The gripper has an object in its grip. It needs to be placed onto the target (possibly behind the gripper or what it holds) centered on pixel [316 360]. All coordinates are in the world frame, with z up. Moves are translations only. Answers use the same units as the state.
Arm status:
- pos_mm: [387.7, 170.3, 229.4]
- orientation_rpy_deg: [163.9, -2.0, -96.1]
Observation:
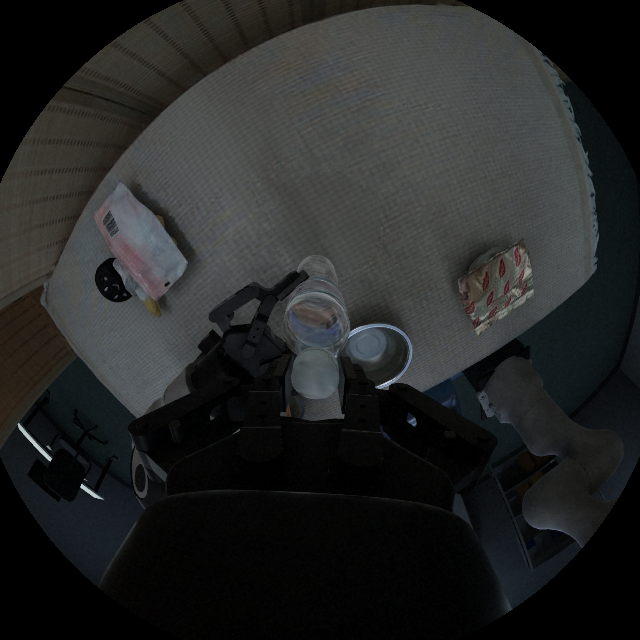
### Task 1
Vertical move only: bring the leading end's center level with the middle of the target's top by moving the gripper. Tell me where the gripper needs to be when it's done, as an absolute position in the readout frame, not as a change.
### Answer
[387.7, 170.3, 224.2]
